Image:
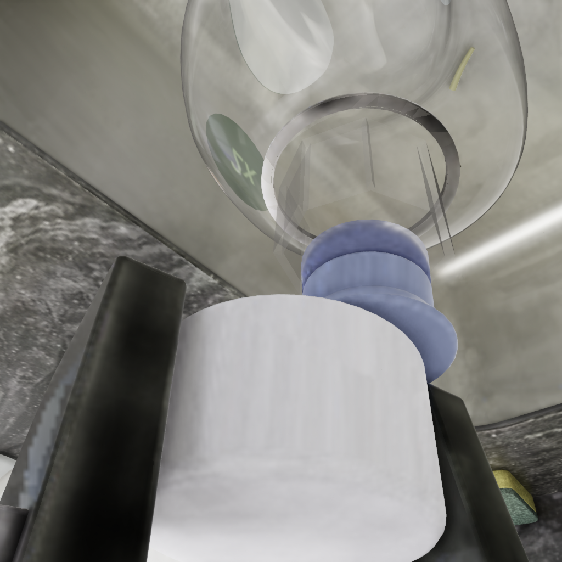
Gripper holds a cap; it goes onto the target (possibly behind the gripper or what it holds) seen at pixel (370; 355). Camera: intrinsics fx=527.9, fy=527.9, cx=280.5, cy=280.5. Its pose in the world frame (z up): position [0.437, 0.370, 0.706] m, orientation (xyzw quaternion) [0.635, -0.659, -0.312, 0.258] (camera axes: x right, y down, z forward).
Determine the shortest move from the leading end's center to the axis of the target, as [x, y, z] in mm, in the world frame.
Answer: [0.9, -9.9, 0.0]
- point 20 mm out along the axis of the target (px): (382, 529)
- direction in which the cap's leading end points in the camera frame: [0.04, -0.73, 0.69]
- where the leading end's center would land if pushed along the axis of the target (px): (289, 359)
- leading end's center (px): (288, 381)
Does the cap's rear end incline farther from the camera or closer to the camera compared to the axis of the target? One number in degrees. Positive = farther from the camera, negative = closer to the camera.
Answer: -1
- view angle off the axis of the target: 56°
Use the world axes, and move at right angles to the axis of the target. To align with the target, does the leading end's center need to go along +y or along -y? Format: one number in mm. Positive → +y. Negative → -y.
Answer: -10
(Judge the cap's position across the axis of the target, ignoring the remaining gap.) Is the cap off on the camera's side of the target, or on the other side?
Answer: the other side
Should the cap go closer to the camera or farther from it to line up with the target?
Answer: Closer
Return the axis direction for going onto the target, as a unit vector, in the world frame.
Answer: [0.00, 0.00, -1.00]
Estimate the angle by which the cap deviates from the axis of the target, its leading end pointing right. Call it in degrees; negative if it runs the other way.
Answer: -1
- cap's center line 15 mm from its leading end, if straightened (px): (281, 510)
